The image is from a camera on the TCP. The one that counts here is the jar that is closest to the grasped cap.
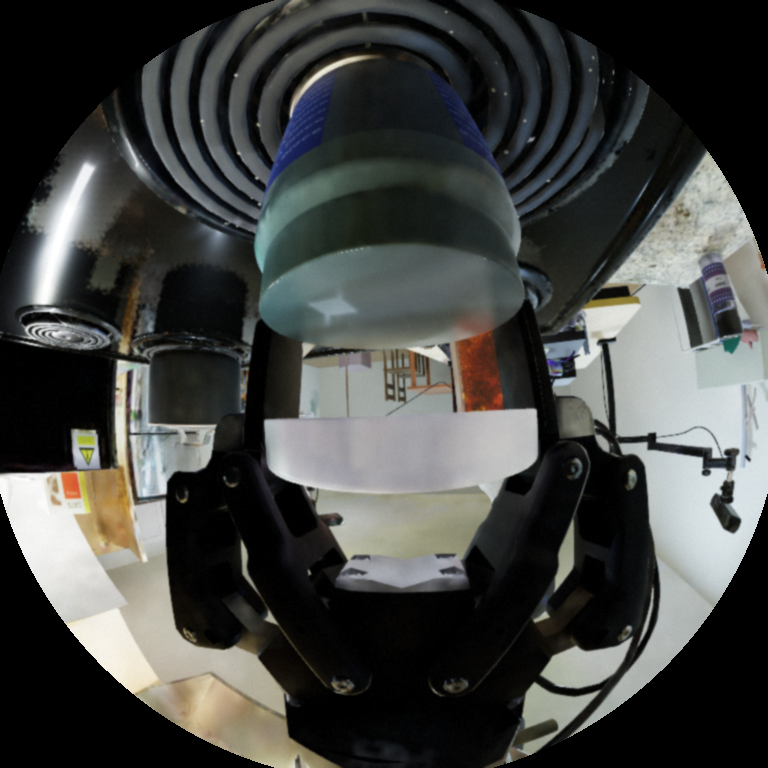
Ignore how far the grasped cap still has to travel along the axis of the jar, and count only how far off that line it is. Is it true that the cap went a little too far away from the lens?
Yes
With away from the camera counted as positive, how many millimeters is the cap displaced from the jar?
10.7 mm
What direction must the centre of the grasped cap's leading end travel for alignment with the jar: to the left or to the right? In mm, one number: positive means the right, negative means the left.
-0.8
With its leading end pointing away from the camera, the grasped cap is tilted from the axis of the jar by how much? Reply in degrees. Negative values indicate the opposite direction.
+1
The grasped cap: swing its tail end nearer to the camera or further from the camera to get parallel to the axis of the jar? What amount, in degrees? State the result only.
Further, 1 degree
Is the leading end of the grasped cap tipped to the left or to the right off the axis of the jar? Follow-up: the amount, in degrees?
Right, 1 degree
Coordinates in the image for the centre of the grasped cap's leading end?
[399, 416]
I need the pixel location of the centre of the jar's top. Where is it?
[391, 320]
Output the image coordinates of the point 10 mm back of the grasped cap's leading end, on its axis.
[400, 455]
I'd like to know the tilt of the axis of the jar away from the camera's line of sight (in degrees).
71 degrees
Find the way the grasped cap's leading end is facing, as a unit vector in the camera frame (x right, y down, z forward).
[-0.02, -0.99, 0.13]
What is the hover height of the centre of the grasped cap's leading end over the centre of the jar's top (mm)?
21.6 mm
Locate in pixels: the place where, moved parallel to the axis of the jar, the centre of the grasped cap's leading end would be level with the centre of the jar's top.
[395, 333]
